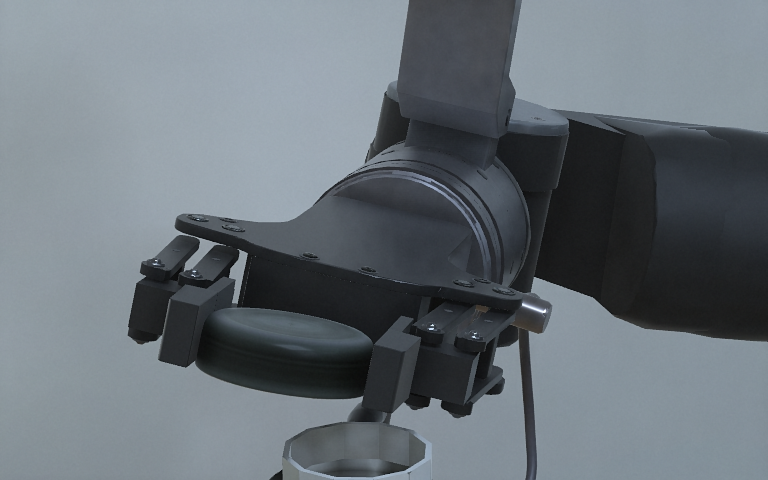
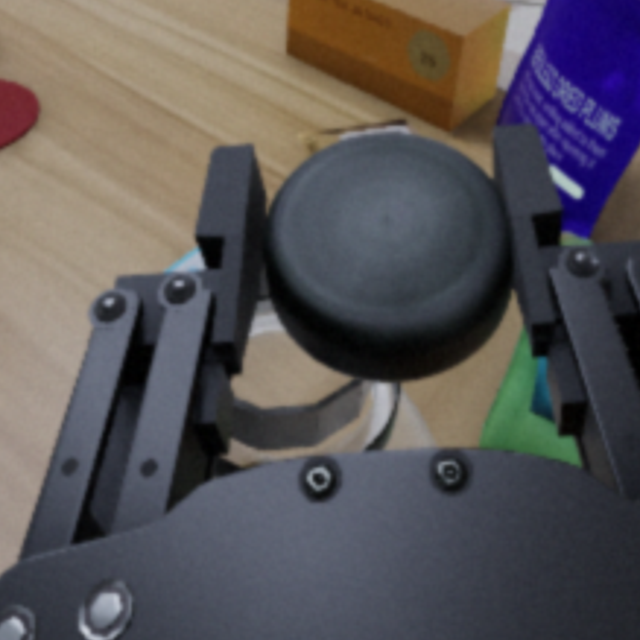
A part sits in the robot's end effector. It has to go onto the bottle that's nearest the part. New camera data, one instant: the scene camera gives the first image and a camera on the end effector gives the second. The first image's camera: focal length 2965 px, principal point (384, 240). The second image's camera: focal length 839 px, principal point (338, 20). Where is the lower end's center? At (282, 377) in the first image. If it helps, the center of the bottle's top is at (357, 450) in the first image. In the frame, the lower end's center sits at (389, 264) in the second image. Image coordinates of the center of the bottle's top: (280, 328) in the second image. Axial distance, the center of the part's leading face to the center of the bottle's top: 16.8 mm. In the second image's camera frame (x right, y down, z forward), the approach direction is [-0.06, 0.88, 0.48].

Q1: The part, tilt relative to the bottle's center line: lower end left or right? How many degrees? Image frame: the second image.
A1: Right, 7 deg
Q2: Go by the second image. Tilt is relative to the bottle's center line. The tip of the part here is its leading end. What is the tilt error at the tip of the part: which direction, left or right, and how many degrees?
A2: Right, 7°
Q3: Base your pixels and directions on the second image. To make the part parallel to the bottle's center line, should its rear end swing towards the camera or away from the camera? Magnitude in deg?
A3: Away, 13 deg
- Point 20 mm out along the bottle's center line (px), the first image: (357, 370)
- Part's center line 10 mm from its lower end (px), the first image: (289, 336)
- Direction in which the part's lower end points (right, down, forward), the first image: [-0.16, 0.98, 0.14]
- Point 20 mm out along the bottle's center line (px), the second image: (284, 244)
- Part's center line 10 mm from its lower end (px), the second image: (387, 229)
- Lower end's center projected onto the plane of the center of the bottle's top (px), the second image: (380, 333)
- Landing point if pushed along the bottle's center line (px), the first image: (283, 444)
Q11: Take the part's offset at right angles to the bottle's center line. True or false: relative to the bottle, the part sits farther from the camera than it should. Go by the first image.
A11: True
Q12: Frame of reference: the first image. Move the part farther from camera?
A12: No
